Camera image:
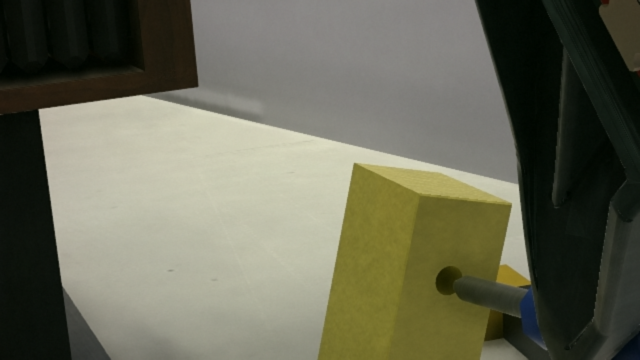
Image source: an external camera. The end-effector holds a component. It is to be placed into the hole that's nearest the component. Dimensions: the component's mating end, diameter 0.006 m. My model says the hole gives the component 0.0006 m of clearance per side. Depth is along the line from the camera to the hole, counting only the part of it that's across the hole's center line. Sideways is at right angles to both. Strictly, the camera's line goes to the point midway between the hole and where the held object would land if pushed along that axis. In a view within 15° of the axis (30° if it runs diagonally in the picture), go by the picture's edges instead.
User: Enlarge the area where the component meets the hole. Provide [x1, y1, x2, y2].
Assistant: [400, 220, 540, 360]
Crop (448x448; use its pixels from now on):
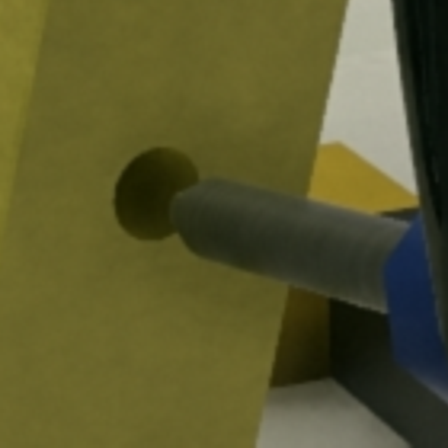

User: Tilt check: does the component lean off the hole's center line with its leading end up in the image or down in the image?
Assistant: Down

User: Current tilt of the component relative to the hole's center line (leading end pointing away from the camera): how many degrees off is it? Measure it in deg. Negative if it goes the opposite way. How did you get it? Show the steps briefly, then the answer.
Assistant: If it were straight, the component would be seen about 35° from end-on
It's seen about 26° from end-on
Its rear end leans 35 - 26 = 9° closer to the camera, so its leading end points farther from the camera
Final answer: 9
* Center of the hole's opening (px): (156, 194)
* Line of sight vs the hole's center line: 35°
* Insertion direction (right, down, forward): [-0.39, -0.21, 0.90]
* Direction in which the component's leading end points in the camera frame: [-0.31, -0.03, 0.95]
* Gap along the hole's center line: 3.8 mm
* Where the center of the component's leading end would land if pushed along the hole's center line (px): (159, 195)
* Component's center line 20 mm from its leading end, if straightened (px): (333, 297)
